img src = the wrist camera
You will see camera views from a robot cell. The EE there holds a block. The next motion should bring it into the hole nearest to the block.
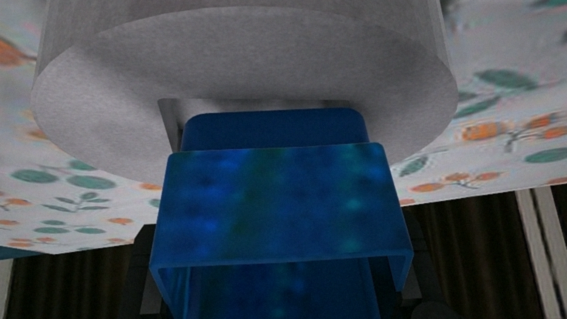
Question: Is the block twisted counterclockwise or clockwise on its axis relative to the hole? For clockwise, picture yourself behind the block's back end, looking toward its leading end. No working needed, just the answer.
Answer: counterclockwise
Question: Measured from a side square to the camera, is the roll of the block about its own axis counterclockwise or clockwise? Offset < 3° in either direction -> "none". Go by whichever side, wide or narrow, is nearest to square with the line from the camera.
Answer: none
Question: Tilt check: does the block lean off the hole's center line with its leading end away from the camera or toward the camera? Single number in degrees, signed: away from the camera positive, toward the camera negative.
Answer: 23
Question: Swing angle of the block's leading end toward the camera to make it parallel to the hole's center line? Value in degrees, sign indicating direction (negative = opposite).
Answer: 23
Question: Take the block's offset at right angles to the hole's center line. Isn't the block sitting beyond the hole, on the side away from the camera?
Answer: No
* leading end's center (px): (276, 172)
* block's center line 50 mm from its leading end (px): (283, 305)
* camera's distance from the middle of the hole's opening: 16.9 cm
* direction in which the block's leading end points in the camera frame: [-0.05, -0.73, 0.68]
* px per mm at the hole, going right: 2.7
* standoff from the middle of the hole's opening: 14.6 mm
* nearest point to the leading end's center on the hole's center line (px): (253, 175)
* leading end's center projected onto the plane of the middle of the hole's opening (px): (274, 134)
